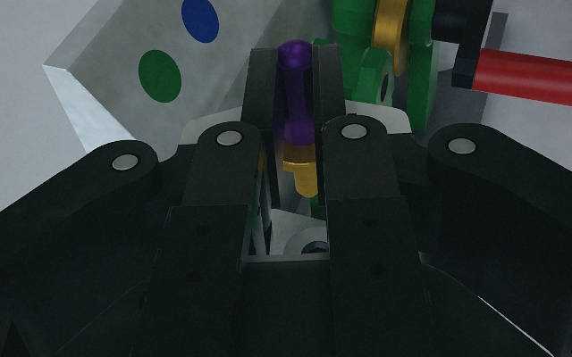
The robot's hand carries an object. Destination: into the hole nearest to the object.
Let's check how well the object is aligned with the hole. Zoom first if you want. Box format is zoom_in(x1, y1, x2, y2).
zoom_in(160, 110, 390, 340)
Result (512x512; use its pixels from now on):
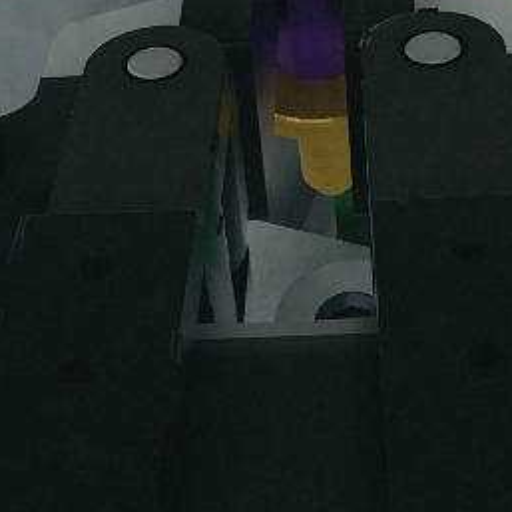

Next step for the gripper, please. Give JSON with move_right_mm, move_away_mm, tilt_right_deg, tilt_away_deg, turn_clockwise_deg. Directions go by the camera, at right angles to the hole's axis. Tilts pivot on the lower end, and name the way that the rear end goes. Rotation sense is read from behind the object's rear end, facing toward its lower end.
{"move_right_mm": 0.5, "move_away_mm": 4.1, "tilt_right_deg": -1, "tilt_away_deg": 1, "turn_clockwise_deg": 0}

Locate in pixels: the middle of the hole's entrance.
[352, 323]

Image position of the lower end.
[332, 182]

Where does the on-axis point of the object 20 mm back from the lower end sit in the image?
[323, 88]

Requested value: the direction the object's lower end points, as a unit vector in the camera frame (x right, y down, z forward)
[0.09, 0.61, 0.78]

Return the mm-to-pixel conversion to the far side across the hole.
5.2

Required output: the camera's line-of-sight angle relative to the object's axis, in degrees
37.0°

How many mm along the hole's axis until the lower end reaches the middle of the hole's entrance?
43.1 mm

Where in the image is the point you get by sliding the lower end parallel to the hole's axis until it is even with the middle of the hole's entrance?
[351, 345]

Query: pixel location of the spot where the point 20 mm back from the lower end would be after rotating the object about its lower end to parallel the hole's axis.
[321, 86]
